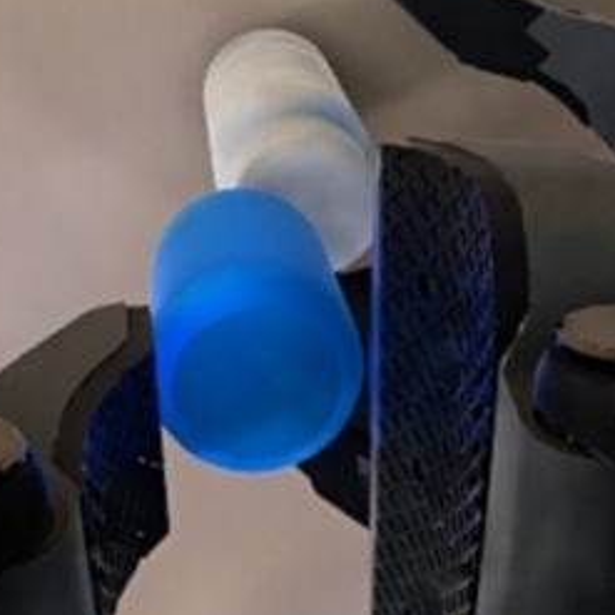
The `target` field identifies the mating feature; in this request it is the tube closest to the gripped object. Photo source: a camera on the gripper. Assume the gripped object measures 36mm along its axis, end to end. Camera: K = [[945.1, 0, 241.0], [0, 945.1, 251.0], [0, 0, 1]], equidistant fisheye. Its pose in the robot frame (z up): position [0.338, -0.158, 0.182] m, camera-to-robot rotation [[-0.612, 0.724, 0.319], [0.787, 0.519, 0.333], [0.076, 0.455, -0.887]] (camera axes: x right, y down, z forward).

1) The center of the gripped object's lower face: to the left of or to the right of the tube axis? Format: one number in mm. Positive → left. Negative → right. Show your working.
Leading end at (239, 271), tube at (310, 215)
Gap along the axis ≈ 5.1 mm
Pushed straight on, it lands at (236, 255)
Its miss has a component of 81.3 px left
Scale that way ≈ 6.9 px/mm
Offset = 81.3 / 6.9 = 11.8 mm
Answer: 11.8
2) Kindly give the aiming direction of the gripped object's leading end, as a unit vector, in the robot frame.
[0.10, 0.10, -0.99]
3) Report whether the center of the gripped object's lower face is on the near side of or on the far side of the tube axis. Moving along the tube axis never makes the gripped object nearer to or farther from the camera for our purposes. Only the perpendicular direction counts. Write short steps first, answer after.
Leading end at (239, 271), tube at (310, 215)
Gap along the axis ≈ 5.1 mm
Pushed straight on, it lands at (236, 255)
Its miss has a component of 21.7 px to the far side
Scale that way ≈ 6.15 px/mm
Offset = 21.7 / 6.15 = 3.5 mm
Answer: Far side
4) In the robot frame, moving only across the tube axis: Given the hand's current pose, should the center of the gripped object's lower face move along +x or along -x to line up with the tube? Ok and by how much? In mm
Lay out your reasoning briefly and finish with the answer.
Move right ≈ 11.8 mm, along [-0.78, 0.63, 0.00]
Move to the far side ≈ -3.5 mm, along [0.63, 0.78, 0.00]
x: 11.8 × -0.78 + -3.5 × 0.63 = -11.4 mm
Answer: -x, 11.4 mm
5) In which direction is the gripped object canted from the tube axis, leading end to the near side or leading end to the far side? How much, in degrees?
Far side, 8°
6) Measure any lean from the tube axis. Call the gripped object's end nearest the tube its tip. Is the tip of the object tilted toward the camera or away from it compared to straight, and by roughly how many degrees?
Away from the camera, 8°
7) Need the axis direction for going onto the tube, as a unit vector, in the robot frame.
[0.00, 0.00, -1.00]
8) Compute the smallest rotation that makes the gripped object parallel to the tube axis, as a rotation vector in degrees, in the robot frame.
[-6, 6, 0]
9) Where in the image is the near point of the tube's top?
(295, 145)
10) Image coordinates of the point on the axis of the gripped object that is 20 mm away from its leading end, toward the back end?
(247, 327)
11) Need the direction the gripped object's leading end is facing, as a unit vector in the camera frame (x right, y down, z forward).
[-0.05, -0.32, 0.95]
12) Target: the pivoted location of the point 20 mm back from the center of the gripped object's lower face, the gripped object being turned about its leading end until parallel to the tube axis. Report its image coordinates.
(251, 348)
